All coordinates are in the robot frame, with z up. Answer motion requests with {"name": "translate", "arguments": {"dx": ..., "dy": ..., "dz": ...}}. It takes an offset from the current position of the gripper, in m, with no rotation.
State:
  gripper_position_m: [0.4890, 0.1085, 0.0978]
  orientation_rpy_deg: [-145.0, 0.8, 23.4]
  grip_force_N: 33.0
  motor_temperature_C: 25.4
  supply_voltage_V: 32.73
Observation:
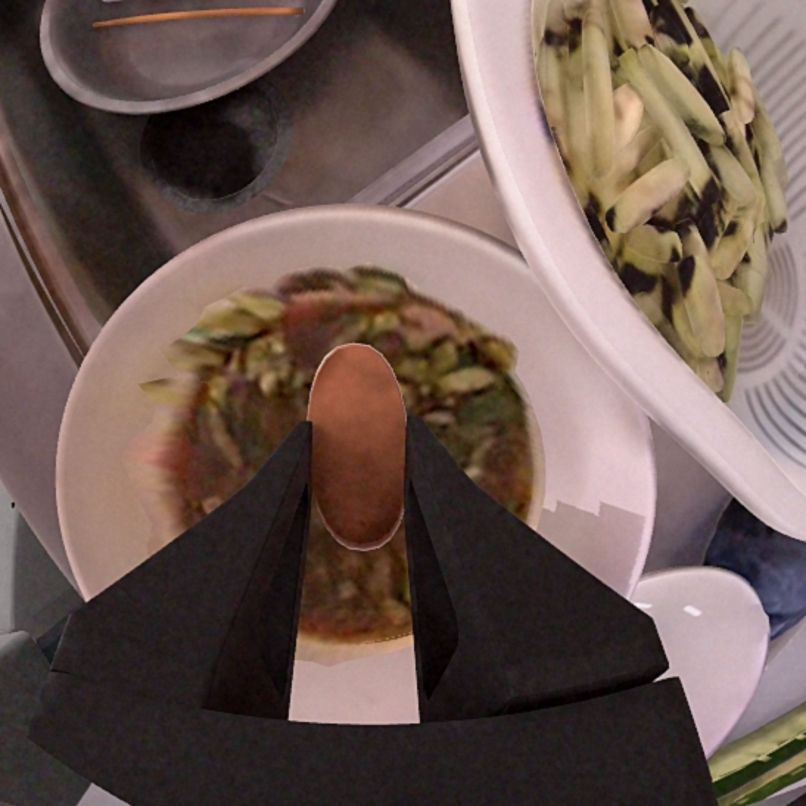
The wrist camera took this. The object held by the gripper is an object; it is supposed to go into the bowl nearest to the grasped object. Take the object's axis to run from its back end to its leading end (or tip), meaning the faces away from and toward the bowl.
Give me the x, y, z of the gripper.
[0.4890, 0.1085, 0.0978]
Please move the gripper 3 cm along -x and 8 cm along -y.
{"name": "translate", "arguments": {"dx": -0.0300, "dy": -0.0800, "dz": 0.0000}}
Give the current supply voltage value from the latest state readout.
32.73 V
